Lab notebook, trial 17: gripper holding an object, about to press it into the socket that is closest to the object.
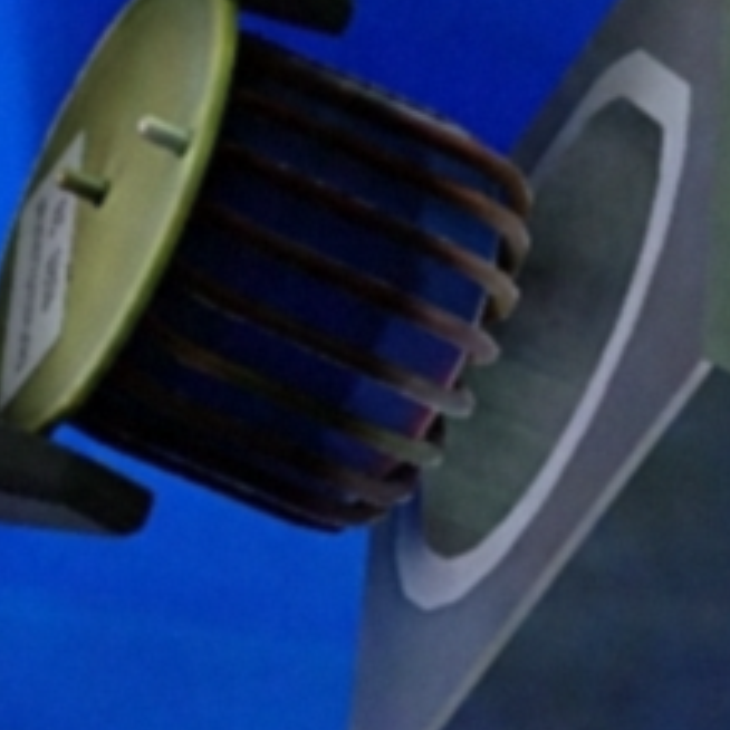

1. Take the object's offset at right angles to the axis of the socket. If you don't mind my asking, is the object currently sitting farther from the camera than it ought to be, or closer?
farther

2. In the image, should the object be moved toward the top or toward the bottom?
Top

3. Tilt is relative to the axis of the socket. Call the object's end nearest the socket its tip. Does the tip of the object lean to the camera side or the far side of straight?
It leans to the far side, by 3°.
